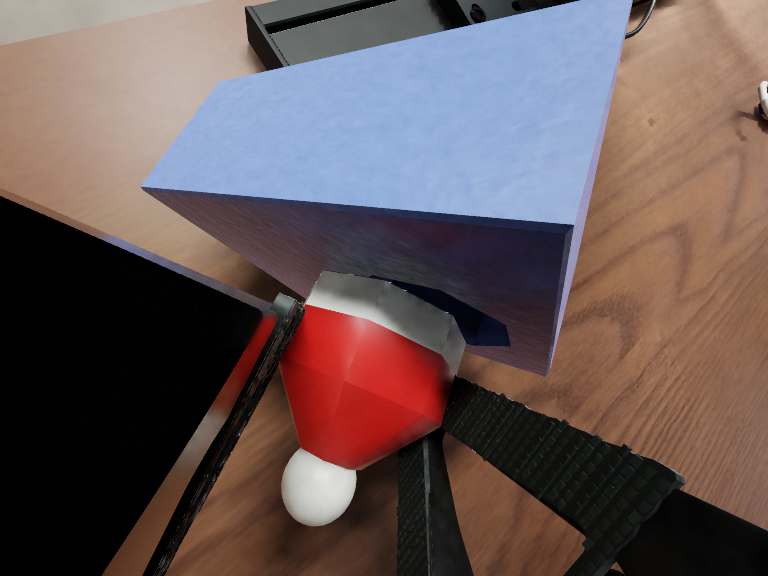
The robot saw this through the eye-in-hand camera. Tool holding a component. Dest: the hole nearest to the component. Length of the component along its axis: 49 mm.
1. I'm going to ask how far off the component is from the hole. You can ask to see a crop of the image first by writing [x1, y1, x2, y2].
[160, 126, 610, 576]
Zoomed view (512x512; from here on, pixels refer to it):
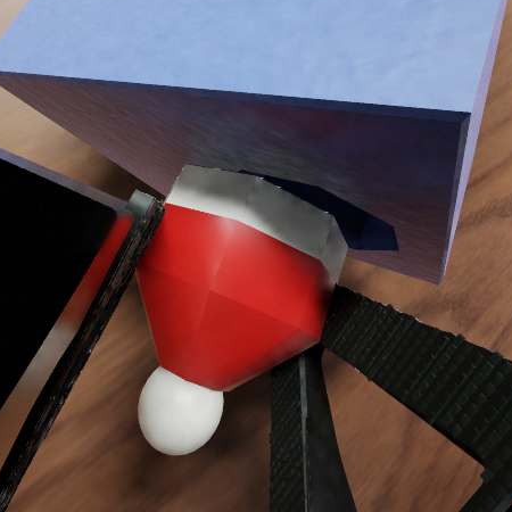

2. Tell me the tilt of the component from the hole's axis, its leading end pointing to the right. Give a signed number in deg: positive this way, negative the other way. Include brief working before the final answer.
Leading end at (258, 212)
30 mm back along its center line: (205, 344)
If it were straight, that would be at (203, 342)
The difference has a component of 2.9 px to the right
At about 4.85 px/mm, that's 2.9 / 4.85 = 0.6 mm
Its rear end leans asin(0.6 / 30) = 1° that way, so its leading end points to the left
Final answer: -1

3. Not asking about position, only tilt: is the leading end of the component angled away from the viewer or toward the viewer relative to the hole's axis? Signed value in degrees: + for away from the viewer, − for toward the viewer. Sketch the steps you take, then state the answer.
If it were straight, the component would be seen about 78° from end-on
It's seen about 73° from end-on
Its rear end leans 78 - 73 = 5° toward the viewer, so its leading end points away from the viewer
Final answer: 5

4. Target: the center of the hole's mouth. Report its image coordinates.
(307, 215)

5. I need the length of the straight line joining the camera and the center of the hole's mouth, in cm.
8.7 cm

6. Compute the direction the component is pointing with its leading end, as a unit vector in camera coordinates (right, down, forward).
[0.36, -0.86, 0.36]

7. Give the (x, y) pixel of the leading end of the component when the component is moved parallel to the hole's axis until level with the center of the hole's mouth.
(265, 195)
